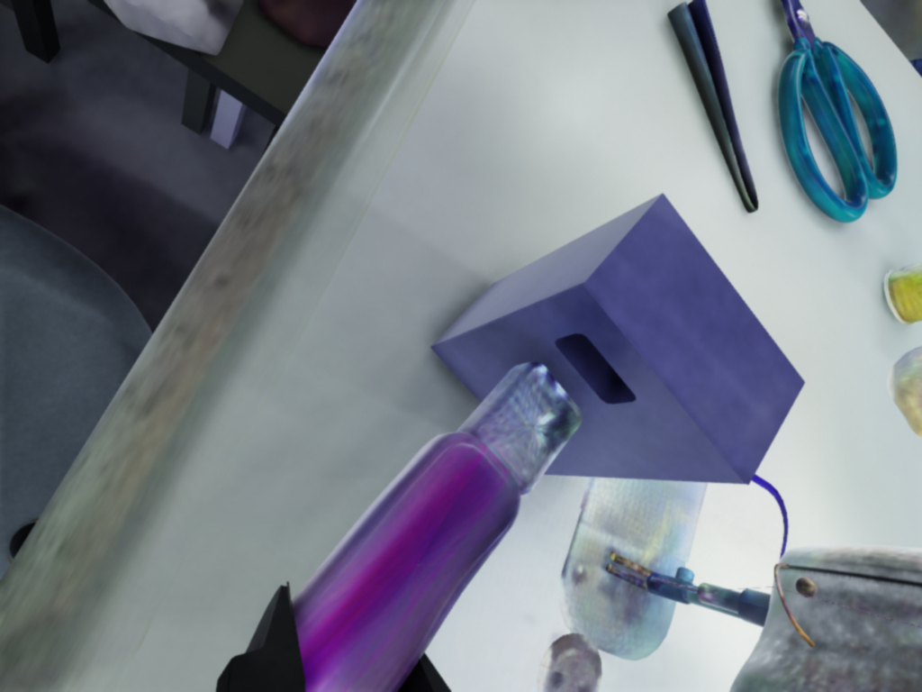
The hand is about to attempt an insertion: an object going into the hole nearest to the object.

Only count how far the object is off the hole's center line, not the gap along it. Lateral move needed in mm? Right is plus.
6 mm

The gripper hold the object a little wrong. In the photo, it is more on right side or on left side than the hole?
Left side

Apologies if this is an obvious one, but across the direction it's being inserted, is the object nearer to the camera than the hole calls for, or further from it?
further

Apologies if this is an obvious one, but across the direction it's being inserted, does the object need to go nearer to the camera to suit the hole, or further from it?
nearer

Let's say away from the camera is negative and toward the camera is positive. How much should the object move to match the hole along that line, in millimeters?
+9 mm

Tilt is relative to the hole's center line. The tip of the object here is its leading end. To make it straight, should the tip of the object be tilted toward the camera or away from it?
The tip should be tilted 4° toward the camera.

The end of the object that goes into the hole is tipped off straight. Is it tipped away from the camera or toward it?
away

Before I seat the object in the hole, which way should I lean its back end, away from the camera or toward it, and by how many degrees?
Away from the camera, by 4 degrees.
